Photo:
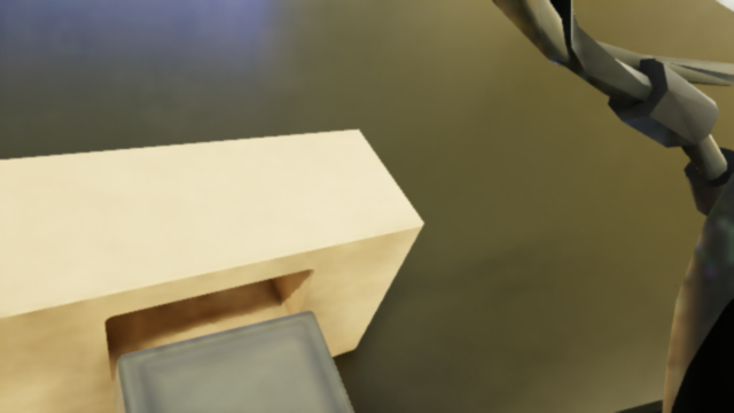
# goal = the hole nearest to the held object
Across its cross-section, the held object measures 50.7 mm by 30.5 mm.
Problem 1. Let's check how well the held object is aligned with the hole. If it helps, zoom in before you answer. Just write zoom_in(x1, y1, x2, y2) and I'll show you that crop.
zoom_in(30, 3, 440, 413)
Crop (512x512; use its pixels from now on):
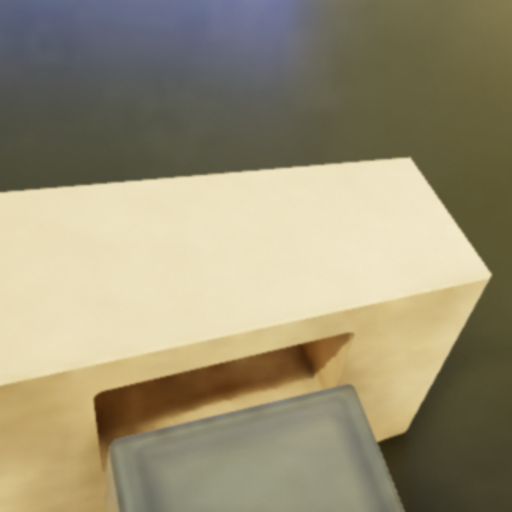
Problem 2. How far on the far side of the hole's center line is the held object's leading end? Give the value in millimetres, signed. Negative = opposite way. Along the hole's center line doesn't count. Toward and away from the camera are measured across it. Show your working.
Leading end at (231, 436), hole at (231, 401)
Gap along the axis ≈ 4.6 mm
Pushed straight in, it lands at (225, 418)
Its miss has a component of 13.5 px away from the camera
Scale that way ≈ 2.1 px/mm
Offset = 13.5 / 2.1 = 6.4 mm
So: 6.4
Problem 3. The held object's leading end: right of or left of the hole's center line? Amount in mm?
Left, 2.3 mm
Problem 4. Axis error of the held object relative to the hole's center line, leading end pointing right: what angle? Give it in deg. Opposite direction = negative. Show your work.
Leading end at (231, 436)
10 mm back along its center line: (244, 479)
If it were straight, that would be at (245, 477)
The difference has a component of 2.2 px left
At about 5.05 px/mm, that's 2.2 / 5.05 = 0.4 mm
Its back end leans asin(0.4 / 10) = 2° that way, so its leading end points right
So: 2
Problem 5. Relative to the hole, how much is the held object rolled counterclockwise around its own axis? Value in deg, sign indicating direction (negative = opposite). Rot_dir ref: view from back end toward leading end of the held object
-3
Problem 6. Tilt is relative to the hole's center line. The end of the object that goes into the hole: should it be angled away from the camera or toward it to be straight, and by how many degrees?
Away from the camera, 6°
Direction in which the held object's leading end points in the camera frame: [-0.40, -0.79, 0.47]
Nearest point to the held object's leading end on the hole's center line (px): (238, 419)
